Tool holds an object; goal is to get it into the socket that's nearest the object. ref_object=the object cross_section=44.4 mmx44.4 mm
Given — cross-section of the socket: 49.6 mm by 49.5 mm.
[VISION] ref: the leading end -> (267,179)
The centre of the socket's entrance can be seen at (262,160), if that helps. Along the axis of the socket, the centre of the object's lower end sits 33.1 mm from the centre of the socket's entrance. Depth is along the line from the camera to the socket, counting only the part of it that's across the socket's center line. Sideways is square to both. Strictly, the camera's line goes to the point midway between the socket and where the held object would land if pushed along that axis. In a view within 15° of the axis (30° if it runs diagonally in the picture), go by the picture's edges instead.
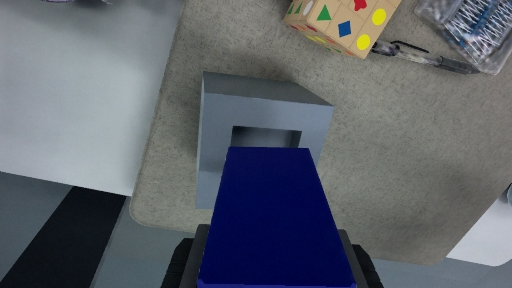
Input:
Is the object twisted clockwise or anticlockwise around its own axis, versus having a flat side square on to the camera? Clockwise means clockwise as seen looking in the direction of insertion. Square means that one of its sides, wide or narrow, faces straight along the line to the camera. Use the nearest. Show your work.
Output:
Across its leading end, its midline runs from (229,178) to (305,180)
Square to the camera, that would run from (229,180) to (305,178)
So it's rolled about 4° clockwise
Answer: Clockwise

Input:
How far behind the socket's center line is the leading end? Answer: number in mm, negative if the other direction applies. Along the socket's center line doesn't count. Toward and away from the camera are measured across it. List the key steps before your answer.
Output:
Leading end at (267,179), socket at (262,160)
Gap along the axis ≈ 33.1 mm
Pushed straight in, it lands at (255,153)
Its miss has a component of 8.9 px toward the viewer
Scale that way ≈ 1.21 px/mm
Offset = 8.9 / 1.21 = 7.4 mm
Answer: -7.4

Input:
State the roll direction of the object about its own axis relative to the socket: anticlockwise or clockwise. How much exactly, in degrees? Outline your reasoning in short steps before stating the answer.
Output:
Across its leading end, its midline runs from (229,178) to (305,180)
Matched to the socket, that would run from (229,174) to (304,184)
So it's rolled about 9° anticlockwise
Answer: Anticlockwise, 9 degrees

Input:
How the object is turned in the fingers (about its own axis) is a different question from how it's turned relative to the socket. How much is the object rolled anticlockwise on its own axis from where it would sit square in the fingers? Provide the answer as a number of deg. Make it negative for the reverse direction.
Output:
1

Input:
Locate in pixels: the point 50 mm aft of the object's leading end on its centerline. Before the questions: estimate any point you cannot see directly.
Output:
(270,252)

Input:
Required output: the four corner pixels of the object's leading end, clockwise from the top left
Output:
(227,145), (309,147), (301,209), (230,207)

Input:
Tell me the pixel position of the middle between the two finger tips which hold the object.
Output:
(270,251)

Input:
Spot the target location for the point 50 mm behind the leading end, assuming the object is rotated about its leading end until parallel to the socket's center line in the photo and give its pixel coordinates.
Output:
(296,247)
